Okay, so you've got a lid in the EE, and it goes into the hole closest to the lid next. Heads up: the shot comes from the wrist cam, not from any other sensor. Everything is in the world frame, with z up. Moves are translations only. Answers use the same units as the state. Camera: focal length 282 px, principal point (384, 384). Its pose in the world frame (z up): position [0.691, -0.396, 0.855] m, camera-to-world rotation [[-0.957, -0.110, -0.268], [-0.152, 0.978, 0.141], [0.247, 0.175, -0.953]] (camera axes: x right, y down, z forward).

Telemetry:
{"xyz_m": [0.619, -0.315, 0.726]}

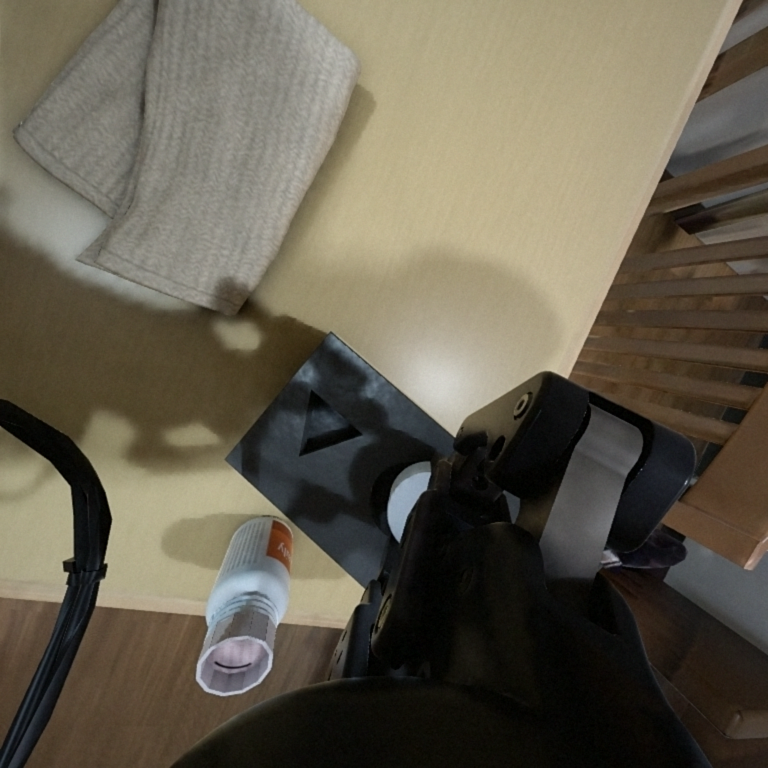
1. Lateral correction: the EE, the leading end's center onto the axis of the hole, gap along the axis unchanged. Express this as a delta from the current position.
[0.009, 0.006, -0.003]
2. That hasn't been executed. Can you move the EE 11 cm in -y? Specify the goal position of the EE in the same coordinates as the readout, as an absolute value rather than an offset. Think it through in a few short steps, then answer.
Now at [0.619, -0.315, 0.726]
Move by [0.000, -0.110, 0.000]
x: 0.619 + 0.000 = 0.619
y: -0.315 - 0.110 = -0.425
z: 0.726 + 0.000 = 0.726
Answer: [0.619, -0.425, 0.726]
